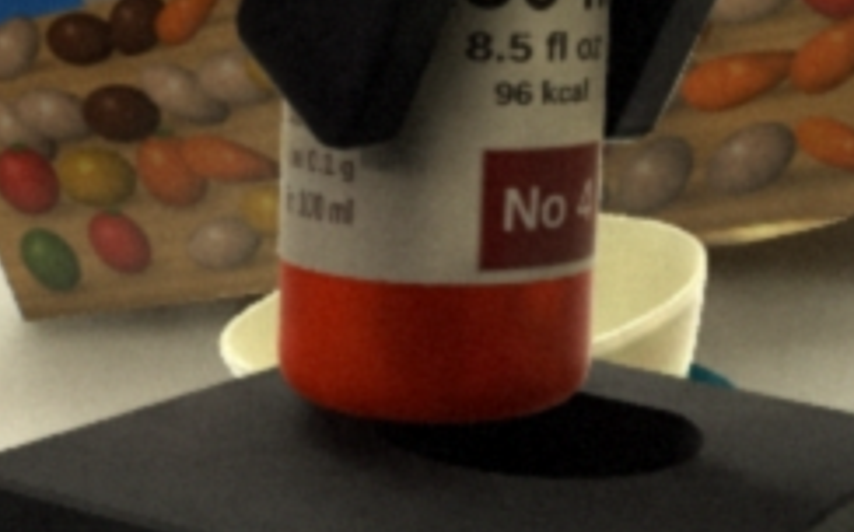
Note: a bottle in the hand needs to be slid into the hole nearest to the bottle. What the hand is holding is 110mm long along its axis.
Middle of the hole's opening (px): [538, 425]
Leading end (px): [434, 391]
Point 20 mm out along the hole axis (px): [554, 243]
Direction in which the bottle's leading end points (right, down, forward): [-0.05, 0.99, 0.13]
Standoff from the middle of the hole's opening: 3.1 mm
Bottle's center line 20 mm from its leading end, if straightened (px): [449, 206]
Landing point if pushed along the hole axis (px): [432, 420]

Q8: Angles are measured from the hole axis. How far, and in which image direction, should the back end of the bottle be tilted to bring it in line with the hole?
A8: 3° to the right

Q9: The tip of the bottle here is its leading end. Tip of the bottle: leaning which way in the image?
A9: Right

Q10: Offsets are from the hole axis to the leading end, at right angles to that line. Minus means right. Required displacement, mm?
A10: -11.2 mm

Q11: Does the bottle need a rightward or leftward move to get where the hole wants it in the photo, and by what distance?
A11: Rightward, 11.2 mm

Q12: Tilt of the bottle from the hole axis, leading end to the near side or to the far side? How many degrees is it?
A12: 1 degree to the near side

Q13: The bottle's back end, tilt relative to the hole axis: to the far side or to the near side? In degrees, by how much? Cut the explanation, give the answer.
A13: 1 degree to the far side
